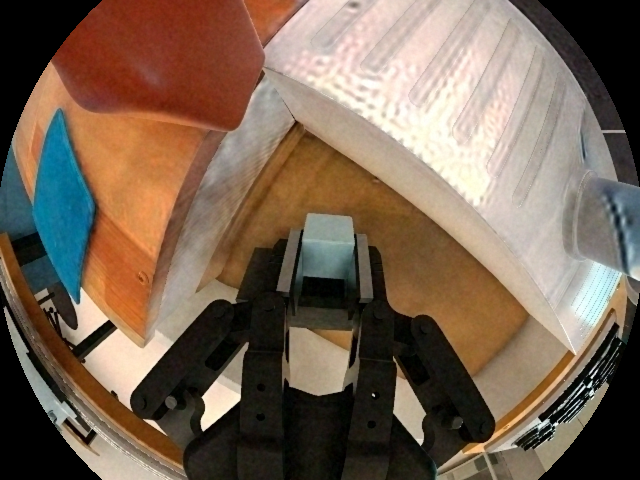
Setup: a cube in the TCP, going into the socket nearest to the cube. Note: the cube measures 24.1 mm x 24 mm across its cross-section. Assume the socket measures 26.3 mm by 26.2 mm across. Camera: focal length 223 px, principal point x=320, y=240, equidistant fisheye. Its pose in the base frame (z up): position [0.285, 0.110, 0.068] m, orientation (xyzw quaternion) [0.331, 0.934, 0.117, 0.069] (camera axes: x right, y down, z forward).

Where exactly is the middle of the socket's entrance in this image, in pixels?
x=323, y=277
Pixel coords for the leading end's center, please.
x=325, y=262
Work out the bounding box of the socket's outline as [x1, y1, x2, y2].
[297, 258, 346, 298]
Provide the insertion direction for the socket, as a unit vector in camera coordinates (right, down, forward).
[-0.02, 0.74, 0.67]
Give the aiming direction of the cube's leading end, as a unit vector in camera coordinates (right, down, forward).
[-0.06, 0.79, 0.61]
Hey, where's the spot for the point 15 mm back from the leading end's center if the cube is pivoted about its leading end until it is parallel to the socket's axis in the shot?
x=326, y=242
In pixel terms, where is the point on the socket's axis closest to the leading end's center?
x=323, y=268
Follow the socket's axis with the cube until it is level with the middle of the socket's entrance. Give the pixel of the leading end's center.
x=325, y=271
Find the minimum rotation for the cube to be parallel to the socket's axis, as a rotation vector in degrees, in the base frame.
[-3, 4, 2]
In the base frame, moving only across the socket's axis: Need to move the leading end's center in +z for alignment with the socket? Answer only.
Yes
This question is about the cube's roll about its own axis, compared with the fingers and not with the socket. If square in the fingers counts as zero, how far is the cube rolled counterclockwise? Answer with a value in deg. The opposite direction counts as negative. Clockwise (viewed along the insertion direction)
0
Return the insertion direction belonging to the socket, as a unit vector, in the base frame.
[0.60, 0.66, -0.45]
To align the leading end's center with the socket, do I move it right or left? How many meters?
0.0007 m left
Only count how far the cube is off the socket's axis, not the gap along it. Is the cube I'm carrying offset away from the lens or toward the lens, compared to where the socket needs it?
It's offset away from the lens.
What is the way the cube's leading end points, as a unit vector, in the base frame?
[0.64, 0.66, -0.38]
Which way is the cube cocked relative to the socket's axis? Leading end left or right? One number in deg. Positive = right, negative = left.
-2
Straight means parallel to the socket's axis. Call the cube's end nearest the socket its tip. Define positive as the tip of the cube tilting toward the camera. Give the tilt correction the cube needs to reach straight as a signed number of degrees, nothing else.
-4
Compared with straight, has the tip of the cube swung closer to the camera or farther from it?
closer
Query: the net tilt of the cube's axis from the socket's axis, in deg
5
